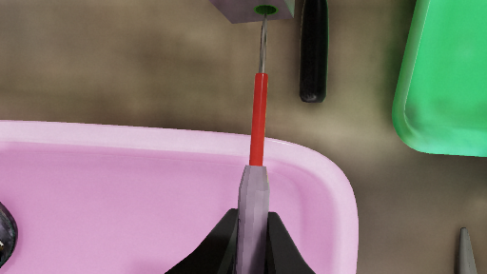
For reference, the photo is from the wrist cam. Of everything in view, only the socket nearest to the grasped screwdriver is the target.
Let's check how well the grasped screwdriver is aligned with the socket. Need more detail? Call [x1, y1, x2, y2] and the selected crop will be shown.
[220, 0, 330, 110]
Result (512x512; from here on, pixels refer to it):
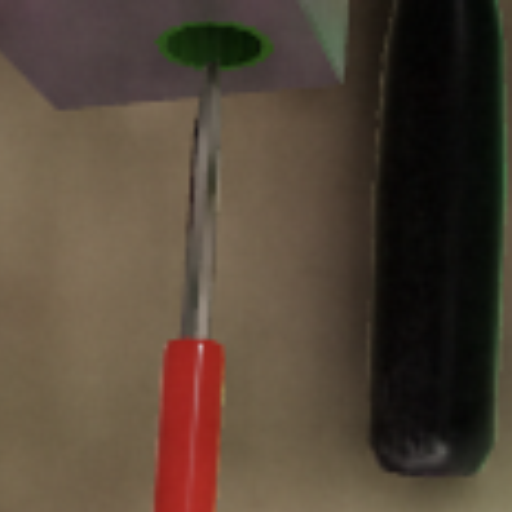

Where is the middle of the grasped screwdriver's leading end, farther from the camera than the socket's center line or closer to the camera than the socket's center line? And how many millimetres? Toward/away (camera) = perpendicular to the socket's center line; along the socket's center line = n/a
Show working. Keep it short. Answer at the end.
Leading end at (212, 62), socket at (214, 46)
Gap along the axis ≈ 0.0 mm
Pushed straight in, it lands at (212, 61)
Its miss has a component of 15.6 px farther from the camera
Scale that way ≈ 5.68 px/mm
Offset = 15.6 / 5.68 = 2.7 mm
Answer: 2.7 mm farther
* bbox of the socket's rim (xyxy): [166, 24, 262, 66]
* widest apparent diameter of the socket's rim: 96 px
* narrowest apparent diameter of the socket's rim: 42 px
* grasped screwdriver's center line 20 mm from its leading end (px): (196, 319)
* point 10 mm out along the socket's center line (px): (206, 178)
